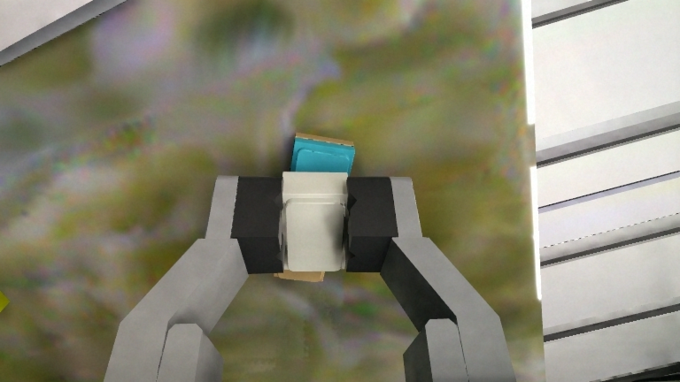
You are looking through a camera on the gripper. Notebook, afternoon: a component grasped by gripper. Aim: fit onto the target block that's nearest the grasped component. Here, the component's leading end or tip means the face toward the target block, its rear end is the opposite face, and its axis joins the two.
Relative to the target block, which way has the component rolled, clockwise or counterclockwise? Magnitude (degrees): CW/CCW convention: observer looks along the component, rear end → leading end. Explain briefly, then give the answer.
Across its leading end, its midline runs from [284, 210] to [344, 210]
Matched to the target block, that would run from [284, 206] to [344, 214]
So it's rolled about 9° counterclockwise
Final answer: 9° counterclockwise
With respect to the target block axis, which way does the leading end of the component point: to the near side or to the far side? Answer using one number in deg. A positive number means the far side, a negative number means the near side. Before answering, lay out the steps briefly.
If it were straight, the component would be seen about 32° from end-on
It's seen about 37° from end-on
Its rear end leans 37 - 32 = 5° to the far side, so its leading end points to the near side
Final answer: -5
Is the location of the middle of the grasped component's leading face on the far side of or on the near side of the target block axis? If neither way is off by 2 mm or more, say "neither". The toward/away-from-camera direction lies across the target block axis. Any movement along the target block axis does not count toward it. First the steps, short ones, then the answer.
Leading end at [314, 210], target block at [314, 202]
Gap along the axis ≈ 3.8 mm
Pushed straight on, it lands at [314, 203]
Its miss has a component of 0.1 px to the far side
Scale that way ≈ 3.19 px/mm
Offset = 0.1 / 3.19 = 0.0 mm
Final answer: neither
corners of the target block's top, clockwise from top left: [297, 148], [351, 157], [330, 250], [282, 244]
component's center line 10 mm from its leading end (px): [314, 235]
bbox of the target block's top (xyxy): [282, 148, 351, 250]
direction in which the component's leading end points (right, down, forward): [-0.05, -0.56, 0.82]
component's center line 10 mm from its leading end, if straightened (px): [315, 232]
